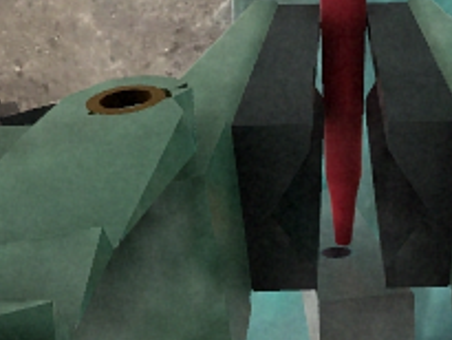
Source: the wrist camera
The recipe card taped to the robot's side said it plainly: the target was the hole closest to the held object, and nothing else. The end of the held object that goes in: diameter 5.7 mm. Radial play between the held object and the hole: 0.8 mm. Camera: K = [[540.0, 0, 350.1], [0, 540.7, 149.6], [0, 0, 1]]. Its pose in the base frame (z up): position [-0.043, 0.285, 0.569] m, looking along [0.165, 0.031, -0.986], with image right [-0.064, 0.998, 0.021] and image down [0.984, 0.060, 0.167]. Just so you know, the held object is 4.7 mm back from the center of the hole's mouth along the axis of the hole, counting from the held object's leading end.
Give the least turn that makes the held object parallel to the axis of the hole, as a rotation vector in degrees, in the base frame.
[2, -22, 1]

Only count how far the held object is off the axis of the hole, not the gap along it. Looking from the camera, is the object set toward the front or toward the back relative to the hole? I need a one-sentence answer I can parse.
It is set toward the front.

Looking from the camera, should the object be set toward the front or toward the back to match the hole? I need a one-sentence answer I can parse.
It should be set toward the back.

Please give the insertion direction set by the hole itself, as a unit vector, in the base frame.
[1.00, 0.09, 0.00]

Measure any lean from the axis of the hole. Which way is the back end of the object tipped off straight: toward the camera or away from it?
The back end is tipped toward the camera.

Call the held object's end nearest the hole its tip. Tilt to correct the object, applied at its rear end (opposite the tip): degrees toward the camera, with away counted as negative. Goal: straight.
-22.2°

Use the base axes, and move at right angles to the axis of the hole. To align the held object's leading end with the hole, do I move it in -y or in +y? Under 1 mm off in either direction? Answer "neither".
-y

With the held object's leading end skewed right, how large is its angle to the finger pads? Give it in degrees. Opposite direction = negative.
-0.9

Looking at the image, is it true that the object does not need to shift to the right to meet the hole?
Yes

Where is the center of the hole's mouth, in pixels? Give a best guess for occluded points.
[336, 252]

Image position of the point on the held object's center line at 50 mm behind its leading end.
[342, 20]

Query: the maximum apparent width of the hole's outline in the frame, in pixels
31 px

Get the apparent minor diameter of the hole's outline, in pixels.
11 px

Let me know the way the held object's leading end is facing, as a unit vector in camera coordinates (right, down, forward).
[0.00, 0.85, 0.53]

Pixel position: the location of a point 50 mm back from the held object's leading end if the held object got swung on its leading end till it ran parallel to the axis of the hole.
[335, 8]

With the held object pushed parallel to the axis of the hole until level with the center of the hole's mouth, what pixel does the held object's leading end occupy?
[344, 260]

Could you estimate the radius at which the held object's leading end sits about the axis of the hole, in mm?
5.7 mm
